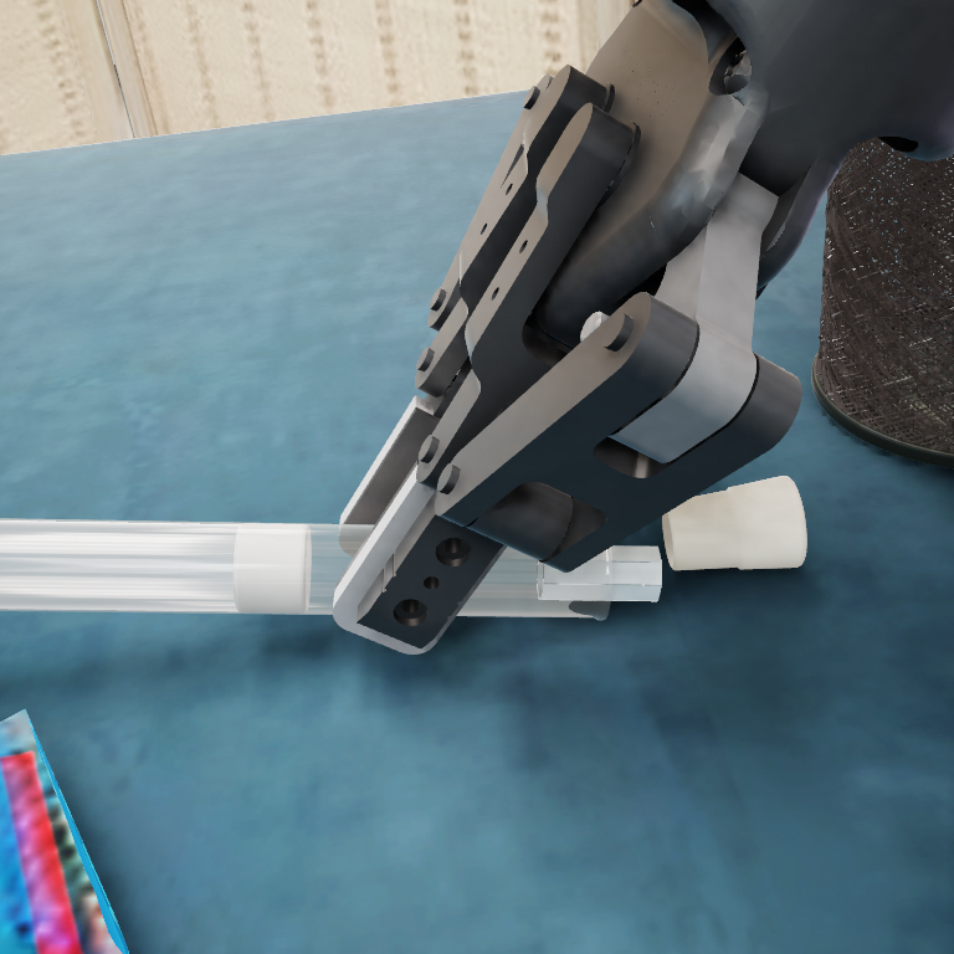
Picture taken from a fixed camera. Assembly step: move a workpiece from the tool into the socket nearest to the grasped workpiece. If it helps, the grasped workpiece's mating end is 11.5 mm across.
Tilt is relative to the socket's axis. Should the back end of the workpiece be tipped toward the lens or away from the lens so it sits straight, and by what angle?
Away from the lens, 7°
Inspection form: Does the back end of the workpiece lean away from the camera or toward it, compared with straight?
The back end leans 7° toward the camera.
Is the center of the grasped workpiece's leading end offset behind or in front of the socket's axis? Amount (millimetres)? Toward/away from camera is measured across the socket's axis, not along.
2.2 mm in front
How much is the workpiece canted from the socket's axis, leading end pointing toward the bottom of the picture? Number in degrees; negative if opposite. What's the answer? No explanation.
8
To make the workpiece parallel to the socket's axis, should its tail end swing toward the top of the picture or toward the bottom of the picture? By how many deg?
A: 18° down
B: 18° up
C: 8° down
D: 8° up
C
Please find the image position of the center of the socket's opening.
[667, 536]
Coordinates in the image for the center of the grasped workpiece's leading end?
[655, 573]
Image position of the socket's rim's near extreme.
[672, 535]
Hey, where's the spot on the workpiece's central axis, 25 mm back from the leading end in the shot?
[537, 572]
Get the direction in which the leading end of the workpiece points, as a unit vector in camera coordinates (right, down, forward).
[1.00, 0.02, 0.08]
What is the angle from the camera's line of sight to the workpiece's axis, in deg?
77
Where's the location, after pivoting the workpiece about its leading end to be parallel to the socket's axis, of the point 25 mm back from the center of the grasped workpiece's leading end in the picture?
[537, 588]
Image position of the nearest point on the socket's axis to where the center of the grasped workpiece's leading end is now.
[649, 539]
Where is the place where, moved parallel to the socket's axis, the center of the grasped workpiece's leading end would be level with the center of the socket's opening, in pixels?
[674, 571]
